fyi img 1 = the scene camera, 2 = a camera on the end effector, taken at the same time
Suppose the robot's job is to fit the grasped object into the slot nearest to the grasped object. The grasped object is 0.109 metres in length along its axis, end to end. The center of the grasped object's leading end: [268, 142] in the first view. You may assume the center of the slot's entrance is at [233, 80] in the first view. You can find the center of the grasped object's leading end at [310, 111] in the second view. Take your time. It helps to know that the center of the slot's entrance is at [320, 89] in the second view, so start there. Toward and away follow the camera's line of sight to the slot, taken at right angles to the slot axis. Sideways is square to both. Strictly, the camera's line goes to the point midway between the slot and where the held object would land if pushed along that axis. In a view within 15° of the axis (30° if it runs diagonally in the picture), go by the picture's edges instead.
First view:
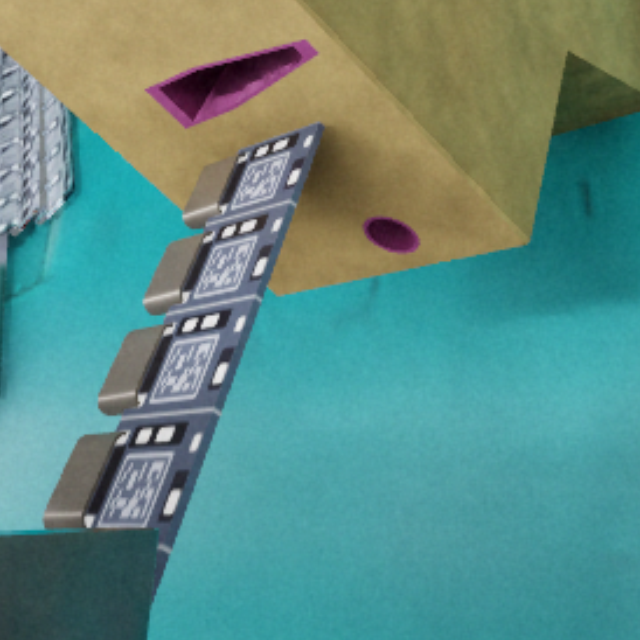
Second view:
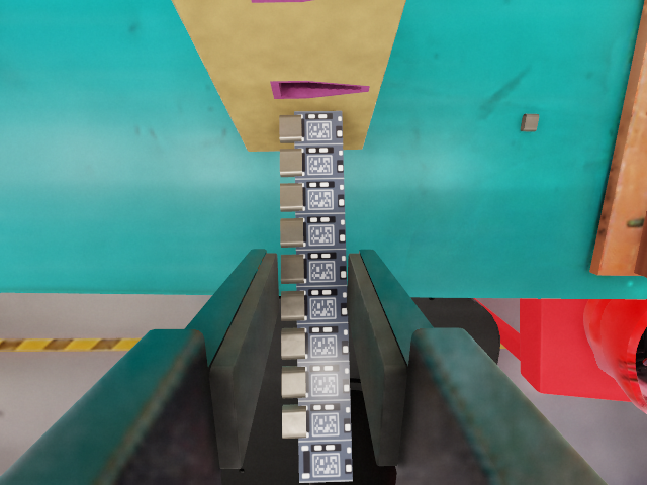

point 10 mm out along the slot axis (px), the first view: [196, 145]
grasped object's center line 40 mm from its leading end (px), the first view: [123, 502]
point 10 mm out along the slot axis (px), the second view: [321, 122]
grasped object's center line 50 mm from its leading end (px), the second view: [316, 271]
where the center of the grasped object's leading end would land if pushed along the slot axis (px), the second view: [310, 110]
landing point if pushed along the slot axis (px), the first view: [270, 138]

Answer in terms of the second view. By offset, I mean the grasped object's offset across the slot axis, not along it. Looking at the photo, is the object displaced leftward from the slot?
Yes

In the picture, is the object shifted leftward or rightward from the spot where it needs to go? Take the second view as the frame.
It's shifted leftward.

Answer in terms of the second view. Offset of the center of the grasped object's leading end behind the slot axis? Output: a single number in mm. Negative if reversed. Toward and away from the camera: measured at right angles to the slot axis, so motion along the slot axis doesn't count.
9.7

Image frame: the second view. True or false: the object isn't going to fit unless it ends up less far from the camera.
True

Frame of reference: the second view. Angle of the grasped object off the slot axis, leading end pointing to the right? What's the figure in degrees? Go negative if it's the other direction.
-0.5

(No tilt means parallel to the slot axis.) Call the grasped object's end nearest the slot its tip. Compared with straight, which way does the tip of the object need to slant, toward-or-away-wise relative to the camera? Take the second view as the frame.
Away from the camera
